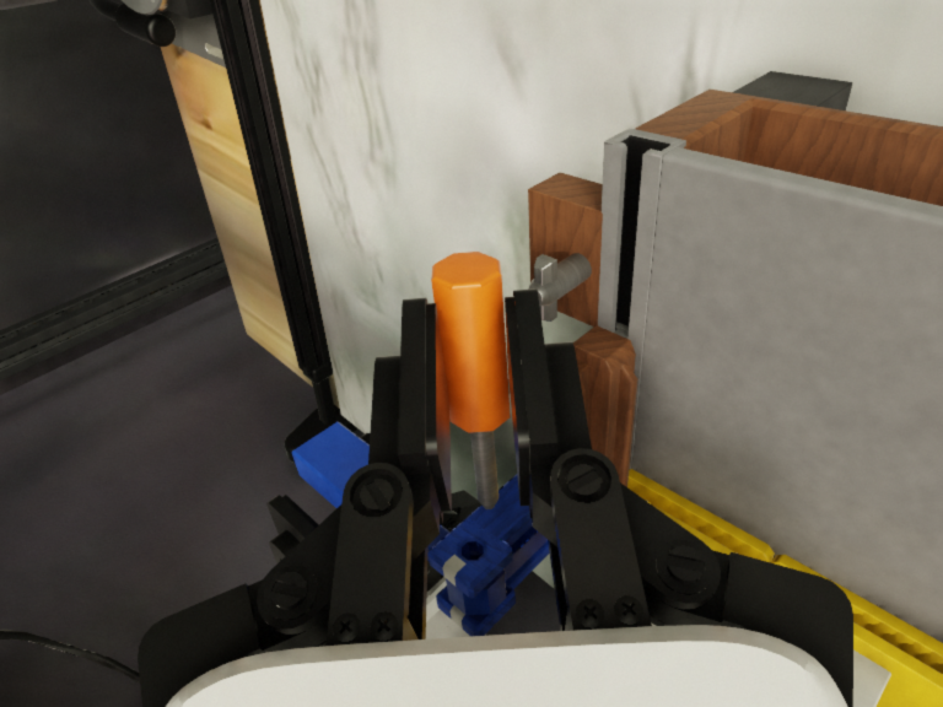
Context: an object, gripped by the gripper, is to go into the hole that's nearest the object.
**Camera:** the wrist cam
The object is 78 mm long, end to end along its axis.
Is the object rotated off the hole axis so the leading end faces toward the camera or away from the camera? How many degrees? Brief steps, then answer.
If it were straight, the object would be seen about 40° from end-on
It's seen about 41° from end-on
Its rear end leans 41 - 40 = 1° away from the camera, so its leading end points toward the camera
Answer: toward, 1°
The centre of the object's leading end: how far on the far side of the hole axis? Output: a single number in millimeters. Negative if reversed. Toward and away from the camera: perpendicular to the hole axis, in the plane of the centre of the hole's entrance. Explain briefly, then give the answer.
Leading end at (489,506), hole at (472,548)
Gap along the axis ≈ 16.5 mm
Pushed straight in, it lands at (492,542)
Its miss has a component of 4.0 px away from the camera
Scale that way ≈ 2.79 px/mm
Offset = 4.0 / 2.79 = 1.4 mm
Answer: +1.4
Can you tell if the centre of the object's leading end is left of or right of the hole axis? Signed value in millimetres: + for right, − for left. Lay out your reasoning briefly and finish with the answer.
Leading end at (489,506), hole at (472,548)
Gap along the axis ≈ 16.5 mm
Pushed straight in, it lands at (492,542)
Its miss has a component of 20.6 px right
Scale that way ≈ 3.35 px/mm
Offset = 20.6 / 3.35 = 6.1 mm
Answer: +6.1
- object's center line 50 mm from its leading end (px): (475,368)
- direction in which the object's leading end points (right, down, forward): [0.08, 0.80, 0.60]
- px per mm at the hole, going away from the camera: 2.8
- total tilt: 1°
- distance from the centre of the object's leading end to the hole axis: 6.3 mm
